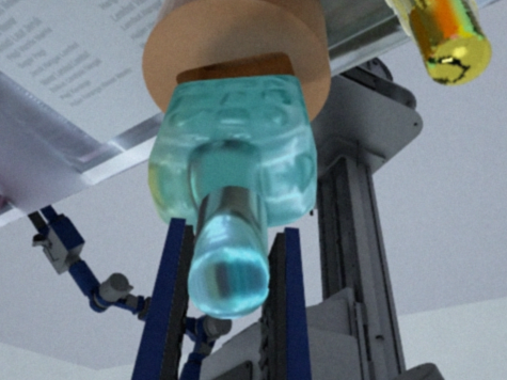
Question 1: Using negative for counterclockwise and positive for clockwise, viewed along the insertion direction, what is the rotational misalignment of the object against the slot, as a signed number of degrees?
+11.8°
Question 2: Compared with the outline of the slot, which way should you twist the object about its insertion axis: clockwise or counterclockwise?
Twist it counterclockwise.
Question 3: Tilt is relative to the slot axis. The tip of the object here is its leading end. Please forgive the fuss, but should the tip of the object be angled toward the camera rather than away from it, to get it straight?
Yes
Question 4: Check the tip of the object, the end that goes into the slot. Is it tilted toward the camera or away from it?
Away from it
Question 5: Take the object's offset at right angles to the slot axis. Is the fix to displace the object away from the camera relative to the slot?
Yes
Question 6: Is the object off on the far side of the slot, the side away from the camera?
No
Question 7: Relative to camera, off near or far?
Near
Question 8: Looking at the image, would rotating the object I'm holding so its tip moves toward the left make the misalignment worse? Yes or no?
Yes
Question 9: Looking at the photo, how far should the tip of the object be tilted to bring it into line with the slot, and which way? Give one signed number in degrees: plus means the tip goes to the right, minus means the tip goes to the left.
1.5°
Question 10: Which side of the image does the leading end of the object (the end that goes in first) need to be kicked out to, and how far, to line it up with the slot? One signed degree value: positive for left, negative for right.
-1.5°
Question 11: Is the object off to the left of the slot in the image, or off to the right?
It's off to the right.
